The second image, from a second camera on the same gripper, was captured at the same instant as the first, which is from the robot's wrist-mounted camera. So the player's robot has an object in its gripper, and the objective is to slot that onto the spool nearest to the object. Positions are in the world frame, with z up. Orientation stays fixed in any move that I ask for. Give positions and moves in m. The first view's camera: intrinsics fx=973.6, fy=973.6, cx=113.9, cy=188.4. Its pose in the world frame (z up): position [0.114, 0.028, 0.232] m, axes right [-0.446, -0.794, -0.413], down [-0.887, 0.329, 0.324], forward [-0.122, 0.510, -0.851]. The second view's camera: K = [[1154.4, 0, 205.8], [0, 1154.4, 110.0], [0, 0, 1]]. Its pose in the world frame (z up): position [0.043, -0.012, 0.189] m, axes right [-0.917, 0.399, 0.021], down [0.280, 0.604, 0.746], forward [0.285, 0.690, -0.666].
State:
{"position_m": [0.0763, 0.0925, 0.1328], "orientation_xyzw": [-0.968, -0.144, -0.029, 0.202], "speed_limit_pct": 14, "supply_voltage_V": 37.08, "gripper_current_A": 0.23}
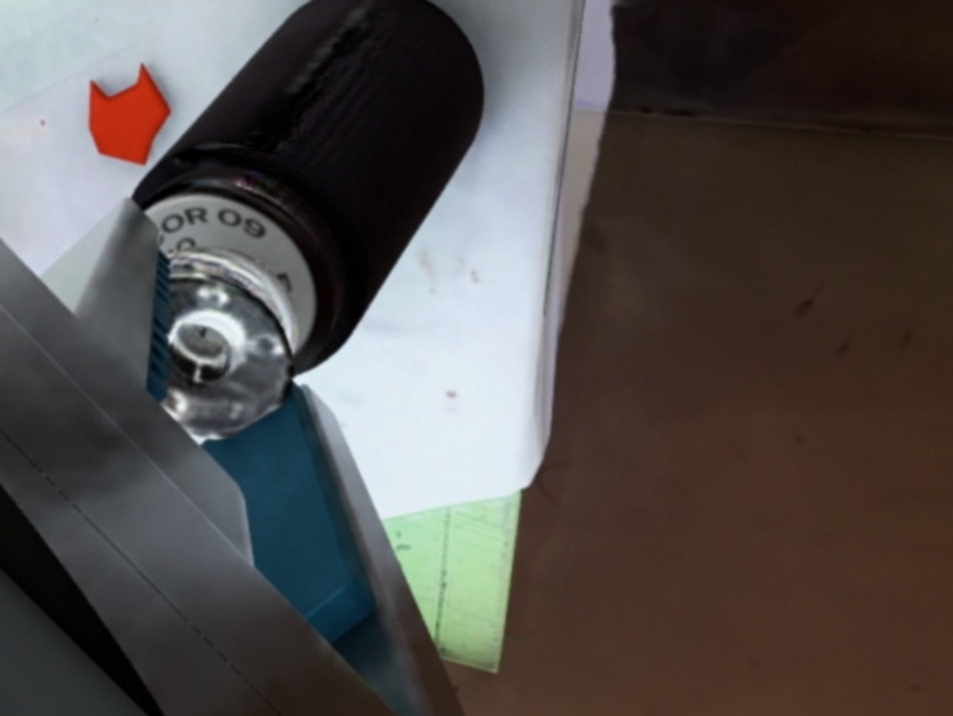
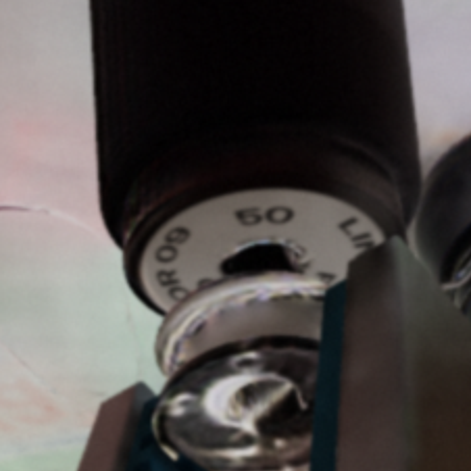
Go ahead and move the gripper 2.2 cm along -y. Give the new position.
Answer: [0.0763, 0.0705, 0.1328]
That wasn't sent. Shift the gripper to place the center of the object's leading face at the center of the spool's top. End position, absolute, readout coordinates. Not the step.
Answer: [0.0762, 0.0964, 0.1213]
